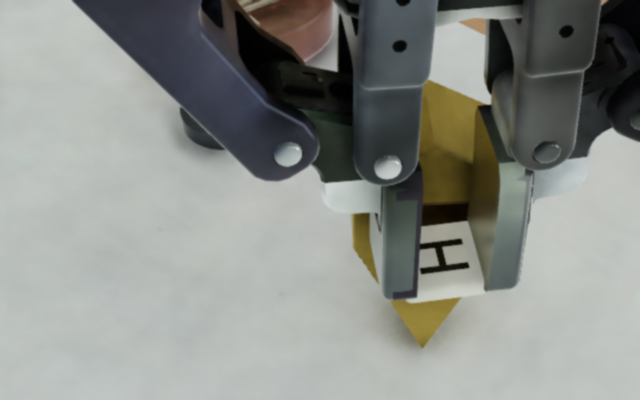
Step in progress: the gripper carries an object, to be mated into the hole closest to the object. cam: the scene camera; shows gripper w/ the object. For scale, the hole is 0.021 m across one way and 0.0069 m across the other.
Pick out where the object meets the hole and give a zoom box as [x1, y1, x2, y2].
[370, 180, 520, 330]
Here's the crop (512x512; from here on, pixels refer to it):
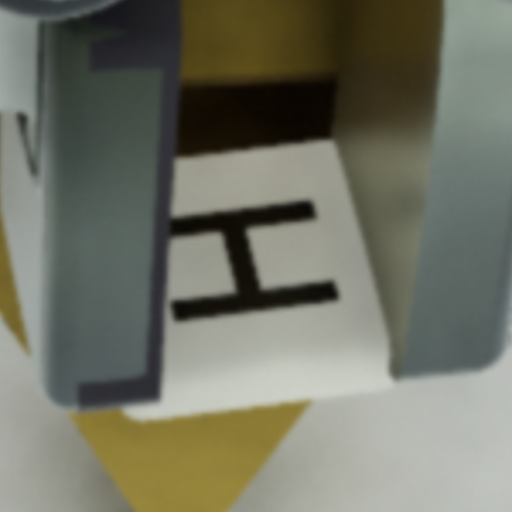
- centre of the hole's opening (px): [208, 121]
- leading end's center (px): [210, 170]
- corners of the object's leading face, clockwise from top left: [75, 165], [347, 130], [343, 175], [75, 209]
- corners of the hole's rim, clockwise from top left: [55, 92], [365, 78], [358, 150], [53, 163]
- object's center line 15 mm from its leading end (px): [253, 342]
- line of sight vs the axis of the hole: 46°
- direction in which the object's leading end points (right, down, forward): [-0.11, -0.73, 0.67]
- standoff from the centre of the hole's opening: 1.4 mm
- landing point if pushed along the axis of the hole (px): [208, 156]
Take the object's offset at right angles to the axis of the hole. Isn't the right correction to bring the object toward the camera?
Yes
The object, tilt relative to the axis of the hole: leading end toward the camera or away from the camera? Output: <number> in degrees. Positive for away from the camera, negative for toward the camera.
-4
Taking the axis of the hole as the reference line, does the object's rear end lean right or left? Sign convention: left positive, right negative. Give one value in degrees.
-4
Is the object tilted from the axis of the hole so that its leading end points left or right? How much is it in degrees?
left, 4°
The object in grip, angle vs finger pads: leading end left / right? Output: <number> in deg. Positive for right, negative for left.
0
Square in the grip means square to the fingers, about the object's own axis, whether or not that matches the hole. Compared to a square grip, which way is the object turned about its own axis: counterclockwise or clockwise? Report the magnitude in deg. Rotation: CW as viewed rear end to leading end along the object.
counterclockwise, 2°
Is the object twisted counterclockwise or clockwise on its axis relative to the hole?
counterclockwise
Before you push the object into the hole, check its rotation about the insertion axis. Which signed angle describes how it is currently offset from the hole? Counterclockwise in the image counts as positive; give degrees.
+2°
